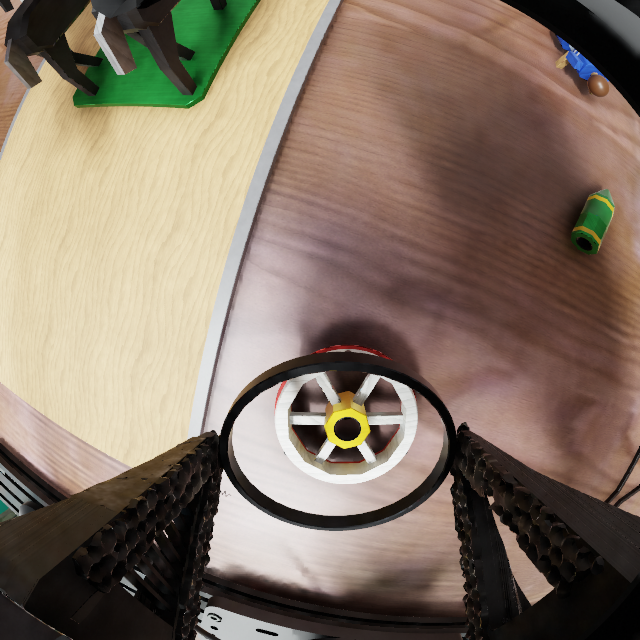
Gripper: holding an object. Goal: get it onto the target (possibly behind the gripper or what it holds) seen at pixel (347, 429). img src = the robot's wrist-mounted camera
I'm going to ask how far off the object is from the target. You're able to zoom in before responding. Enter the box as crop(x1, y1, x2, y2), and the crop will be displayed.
crop(110, 260, 460, 610)
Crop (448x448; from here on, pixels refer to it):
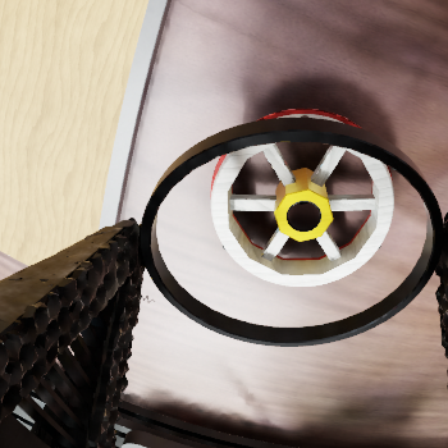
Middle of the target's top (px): (304, 217)
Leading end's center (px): (292, 248)
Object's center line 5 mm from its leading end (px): (292, 263)
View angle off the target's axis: 25 degrees
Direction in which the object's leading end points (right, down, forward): [0.03, -0.34, 0.94]
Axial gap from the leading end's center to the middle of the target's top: 39.8 mm
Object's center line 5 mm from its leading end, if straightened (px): (292, 259)
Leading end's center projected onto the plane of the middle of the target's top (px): (291, 191)
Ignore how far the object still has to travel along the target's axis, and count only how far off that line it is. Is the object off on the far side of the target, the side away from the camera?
No
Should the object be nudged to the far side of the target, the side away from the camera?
Yes
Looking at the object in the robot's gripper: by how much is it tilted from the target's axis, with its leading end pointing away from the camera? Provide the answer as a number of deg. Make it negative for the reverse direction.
-15
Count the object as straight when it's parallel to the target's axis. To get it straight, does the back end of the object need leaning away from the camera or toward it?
Toward the camera
